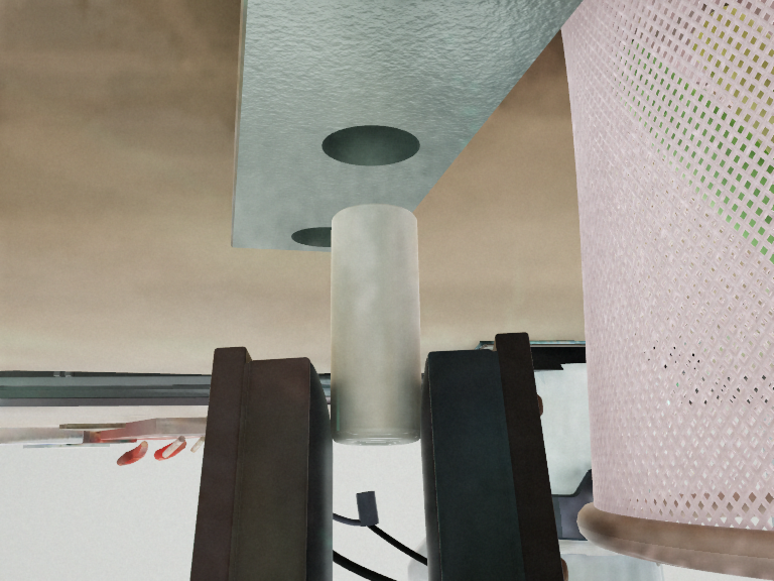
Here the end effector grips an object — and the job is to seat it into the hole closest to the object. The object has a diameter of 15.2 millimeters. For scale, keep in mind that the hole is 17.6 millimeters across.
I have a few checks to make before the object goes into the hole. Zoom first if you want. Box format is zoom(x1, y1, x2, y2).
zoom(70, 40, 510, 480)
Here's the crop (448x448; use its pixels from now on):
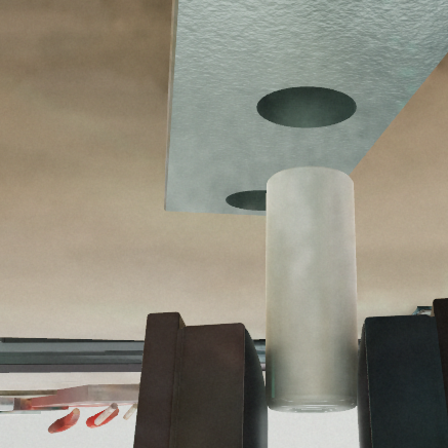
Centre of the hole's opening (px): [306, 108]
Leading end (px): [310, 183]
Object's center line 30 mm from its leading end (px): [311, 353]
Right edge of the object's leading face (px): [353, 183]
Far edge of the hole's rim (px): [306, 128]
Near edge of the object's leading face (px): [309, 165]
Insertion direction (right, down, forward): [-0.01, -0.98, 0.22]
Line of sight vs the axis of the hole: 66 deg
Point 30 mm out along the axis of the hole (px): [308, 275]
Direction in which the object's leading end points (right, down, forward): [-0.02, -0.95, 0.30]
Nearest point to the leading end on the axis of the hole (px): [307, 180]
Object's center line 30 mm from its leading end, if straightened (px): [311, 355]
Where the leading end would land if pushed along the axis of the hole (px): [309, 112]
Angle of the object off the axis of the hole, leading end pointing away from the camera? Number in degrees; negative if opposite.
5
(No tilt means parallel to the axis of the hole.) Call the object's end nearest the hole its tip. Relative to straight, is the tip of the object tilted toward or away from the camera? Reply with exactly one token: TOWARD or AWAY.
AWAY
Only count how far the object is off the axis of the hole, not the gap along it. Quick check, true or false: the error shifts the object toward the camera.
False
